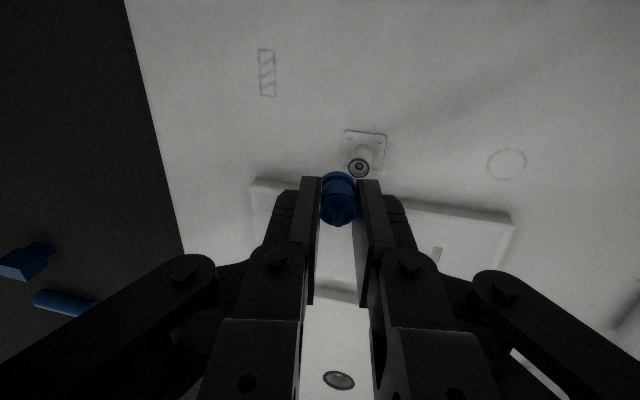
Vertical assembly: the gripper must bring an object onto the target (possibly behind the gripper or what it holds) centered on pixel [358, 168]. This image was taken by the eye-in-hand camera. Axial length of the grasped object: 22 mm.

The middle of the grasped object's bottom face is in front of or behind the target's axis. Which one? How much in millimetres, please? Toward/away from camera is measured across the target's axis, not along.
Behind, 5 mm

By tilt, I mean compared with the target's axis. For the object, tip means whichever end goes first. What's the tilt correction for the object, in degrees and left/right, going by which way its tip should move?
10° right

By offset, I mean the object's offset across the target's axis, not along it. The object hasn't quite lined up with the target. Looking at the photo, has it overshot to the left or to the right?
It has overshot to the left.

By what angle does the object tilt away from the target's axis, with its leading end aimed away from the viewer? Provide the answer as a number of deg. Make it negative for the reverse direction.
3
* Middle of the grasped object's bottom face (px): [336, 188]
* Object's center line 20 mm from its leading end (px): [337, 218]
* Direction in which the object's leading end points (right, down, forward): [0.04, -0.52, 0.85]

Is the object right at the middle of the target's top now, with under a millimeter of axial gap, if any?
No
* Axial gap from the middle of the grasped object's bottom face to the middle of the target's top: 10 mm
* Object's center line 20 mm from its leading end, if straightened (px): [325, 218]
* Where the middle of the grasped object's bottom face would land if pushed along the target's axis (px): [341, 176]
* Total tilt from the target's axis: 11 deg
